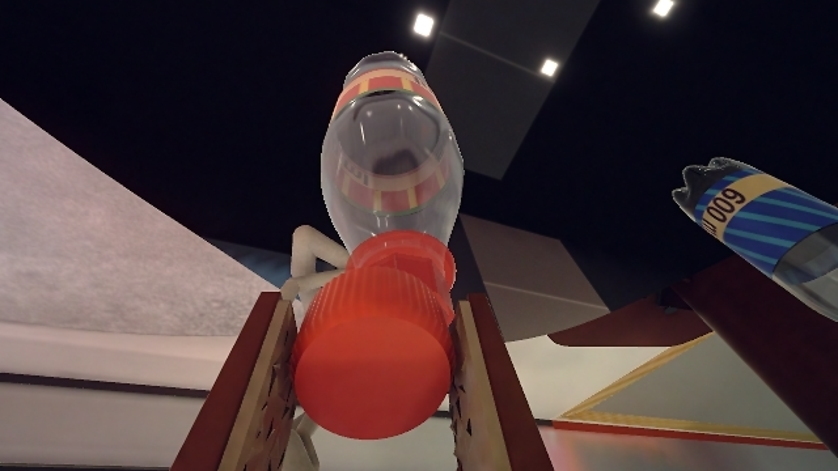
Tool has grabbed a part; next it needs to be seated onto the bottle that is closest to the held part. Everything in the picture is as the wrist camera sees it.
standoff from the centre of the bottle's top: 6.6 mm
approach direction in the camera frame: [-0.10, -0.59, 0.80]
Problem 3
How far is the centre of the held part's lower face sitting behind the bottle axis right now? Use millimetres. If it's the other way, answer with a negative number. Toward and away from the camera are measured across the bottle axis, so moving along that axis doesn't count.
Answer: -6.7
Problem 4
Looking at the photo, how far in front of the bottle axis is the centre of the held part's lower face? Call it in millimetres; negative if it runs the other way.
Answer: 6.7
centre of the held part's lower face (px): (375, 328)
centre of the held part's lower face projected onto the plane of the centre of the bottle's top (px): (375, 305)
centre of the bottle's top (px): (404, 322)
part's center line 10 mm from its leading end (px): (375, 359)
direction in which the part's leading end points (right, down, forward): [-0.11, -0.33, 0.94]
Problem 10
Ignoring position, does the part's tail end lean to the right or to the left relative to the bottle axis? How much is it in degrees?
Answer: 1° right
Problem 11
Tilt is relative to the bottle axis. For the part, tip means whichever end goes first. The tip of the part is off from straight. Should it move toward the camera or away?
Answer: toward
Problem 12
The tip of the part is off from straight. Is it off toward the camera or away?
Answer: away
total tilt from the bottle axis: 17°
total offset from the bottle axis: 9.6 mm
